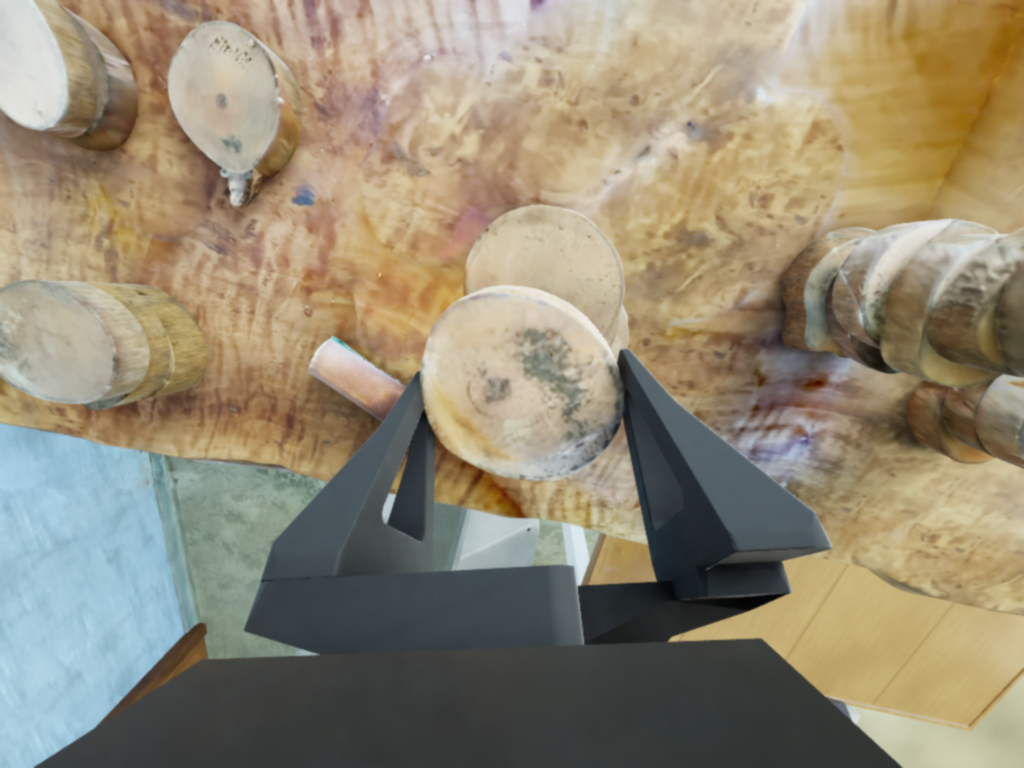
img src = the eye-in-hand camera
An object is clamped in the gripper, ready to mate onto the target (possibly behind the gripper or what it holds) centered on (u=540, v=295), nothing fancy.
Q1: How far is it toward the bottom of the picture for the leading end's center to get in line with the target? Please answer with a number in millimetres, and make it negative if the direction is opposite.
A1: -31
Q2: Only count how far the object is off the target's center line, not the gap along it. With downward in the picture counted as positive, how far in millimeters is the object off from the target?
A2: +31 mm
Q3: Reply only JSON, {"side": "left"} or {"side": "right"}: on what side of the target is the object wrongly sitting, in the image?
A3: {"side": "left"}
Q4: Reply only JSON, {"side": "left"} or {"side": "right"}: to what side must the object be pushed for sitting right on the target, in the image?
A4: {"side": "right"}
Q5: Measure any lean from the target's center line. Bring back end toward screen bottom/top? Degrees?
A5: Toward screen top, 2.9°
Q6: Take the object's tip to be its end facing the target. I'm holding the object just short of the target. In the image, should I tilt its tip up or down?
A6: Down
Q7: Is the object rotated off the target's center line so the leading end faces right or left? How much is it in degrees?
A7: left, 0.9°
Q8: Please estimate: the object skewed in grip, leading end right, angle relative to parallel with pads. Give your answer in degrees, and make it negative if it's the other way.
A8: -0.4
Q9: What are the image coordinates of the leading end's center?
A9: [526, 374]
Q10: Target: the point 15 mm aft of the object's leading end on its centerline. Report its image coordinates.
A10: [526, 386]
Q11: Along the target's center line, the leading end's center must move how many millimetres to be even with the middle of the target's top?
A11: Hard to tell from nearly end-on: roughly 10 to 27 mm. A look from the side would help.
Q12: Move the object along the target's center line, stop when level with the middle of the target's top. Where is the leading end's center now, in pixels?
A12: [526, 363]
